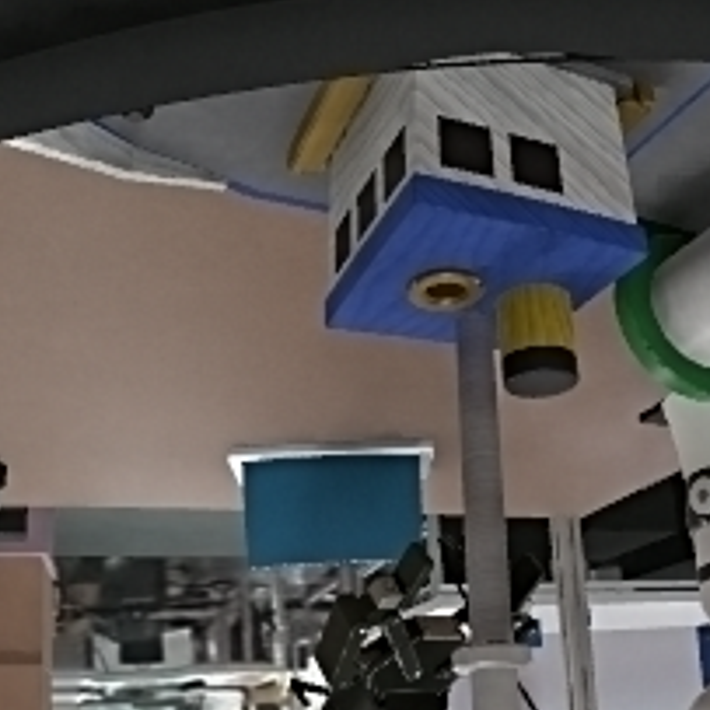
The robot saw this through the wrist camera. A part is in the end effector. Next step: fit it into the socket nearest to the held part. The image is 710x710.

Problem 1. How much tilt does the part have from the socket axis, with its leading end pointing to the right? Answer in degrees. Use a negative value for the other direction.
1
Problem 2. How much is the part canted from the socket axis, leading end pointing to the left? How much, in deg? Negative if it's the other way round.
-1
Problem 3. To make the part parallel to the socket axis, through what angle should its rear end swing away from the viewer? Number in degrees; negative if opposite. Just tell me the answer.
5
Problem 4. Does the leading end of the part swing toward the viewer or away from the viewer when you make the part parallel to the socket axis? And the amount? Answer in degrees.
5° toward
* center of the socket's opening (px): [445, 294]
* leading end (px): [473, 314]
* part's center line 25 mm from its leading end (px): [478, 419]
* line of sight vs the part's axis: 59°
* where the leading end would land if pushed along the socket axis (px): [471, 293]
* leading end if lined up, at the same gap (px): [447, 316]
